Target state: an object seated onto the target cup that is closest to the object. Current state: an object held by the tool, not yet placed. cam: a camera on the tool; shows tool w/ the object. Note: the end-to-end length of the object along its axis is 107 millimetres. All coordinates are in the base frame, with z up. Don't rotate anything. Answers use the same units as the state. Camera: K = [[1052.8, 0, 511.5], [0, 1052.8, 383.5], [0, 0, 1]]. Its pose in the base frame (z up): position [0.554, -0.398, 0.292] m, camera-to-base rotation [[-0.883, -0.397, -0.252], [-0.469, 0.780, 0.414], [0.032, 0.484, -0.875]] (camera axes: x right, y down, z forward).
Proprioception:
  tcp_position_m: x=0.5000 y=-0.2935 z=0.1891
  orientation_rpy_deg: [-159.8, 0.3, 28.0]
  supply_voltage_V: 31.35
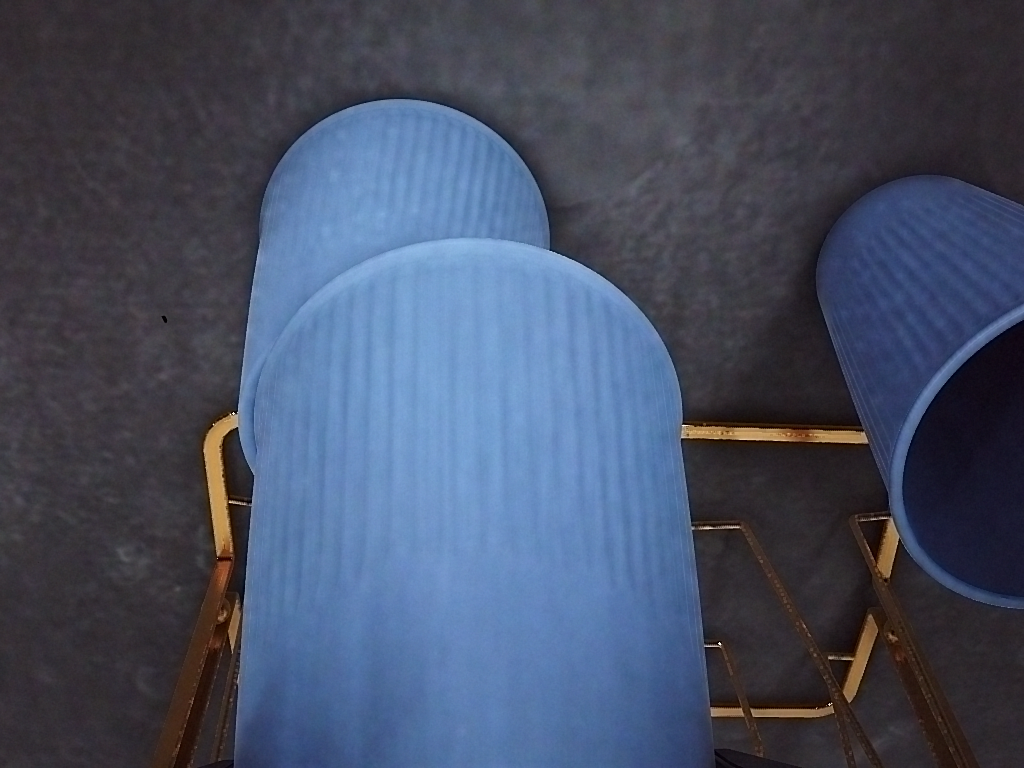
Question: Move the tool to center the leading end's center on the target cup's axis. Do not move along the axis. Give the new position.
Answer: x=0.5155 y=-0.2819 z=0.1891
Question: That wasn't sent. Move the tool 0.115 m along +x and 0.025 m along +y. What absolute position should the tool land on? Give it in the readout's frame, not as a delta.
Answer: x=0.6150 y=-0.2685 z=0.1891
